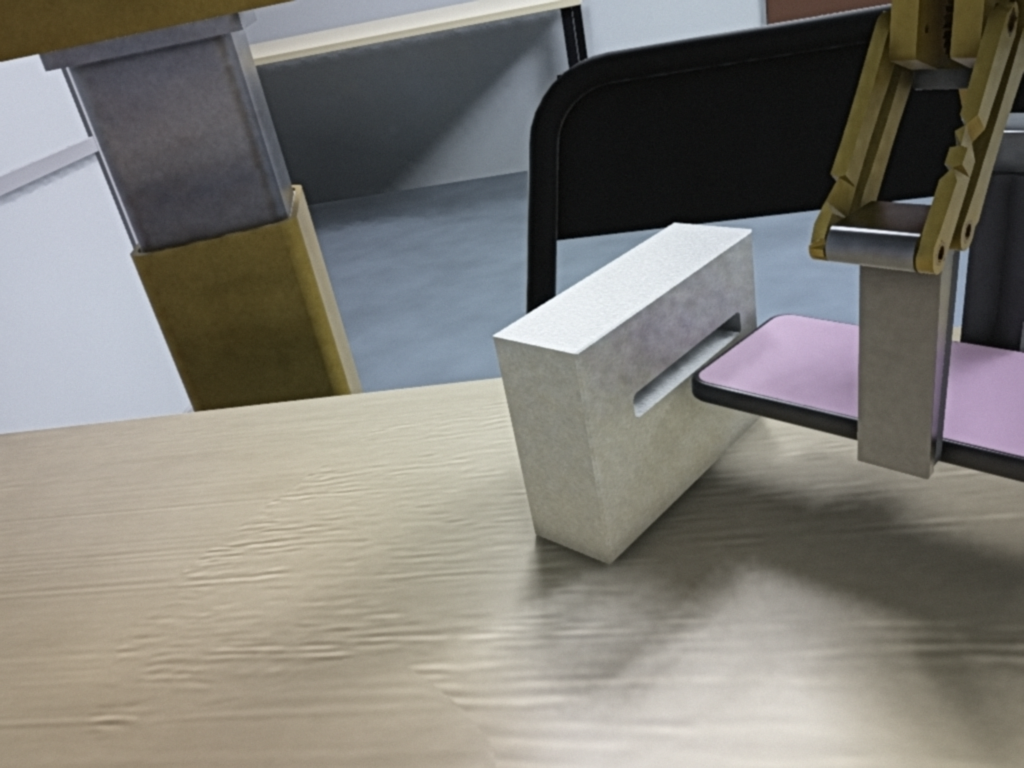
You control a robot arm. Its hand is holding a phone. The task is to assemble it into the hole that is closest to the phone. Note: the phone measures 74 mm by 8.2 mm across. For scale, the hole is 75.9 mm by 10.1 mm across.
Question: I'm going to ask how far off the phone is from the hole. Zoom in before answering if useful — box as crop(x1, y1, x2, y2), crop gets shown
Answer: crop(474, 130, 1024, 680)
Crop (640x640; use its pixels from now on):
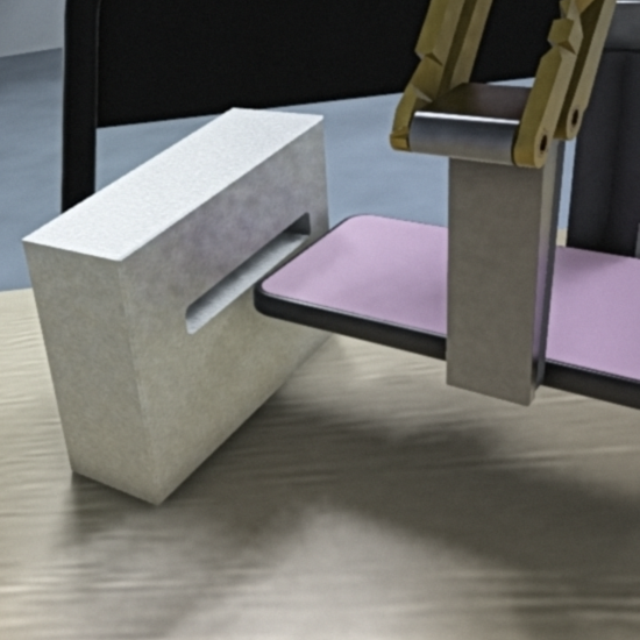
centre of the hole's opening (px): (252,269)
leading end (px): (301,258)
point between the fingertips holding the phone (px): (551,345)
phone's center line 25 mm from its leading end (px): (369,272)
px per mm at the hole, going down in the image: 3.0
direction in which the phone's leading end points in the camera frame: [-0.73, -0.21, 0.66]
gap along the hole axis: 3 mm
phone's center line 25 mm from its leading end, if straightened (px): (369,270)
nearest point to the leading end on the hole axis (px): (261,271)
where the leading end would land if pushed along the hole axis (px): (292,256)
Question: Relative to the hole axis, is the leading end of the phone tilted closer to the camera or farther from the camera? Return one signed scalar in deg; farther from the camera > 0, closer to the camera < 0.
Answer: 0
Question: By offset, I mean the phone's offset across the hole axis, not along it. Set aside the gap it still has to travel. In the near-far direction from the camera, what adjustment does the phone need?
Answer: Move it nearer the camera.
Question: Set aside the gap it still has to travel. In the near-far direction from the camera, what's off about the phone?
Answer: It's too far from the camera.
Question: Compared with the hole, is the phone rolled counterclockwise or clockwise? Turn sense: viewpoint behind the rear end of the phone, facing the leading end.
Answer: clockwise
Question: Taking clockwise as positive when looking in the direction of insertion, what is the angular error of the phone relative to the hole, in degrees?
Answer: 3°
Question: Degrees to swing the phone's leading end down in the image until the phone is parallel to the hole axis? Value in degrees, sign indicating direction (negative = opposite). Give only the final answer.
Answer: +1
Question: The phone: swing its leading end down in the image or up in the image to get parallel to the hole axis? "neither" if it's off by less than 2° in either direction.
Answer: neither
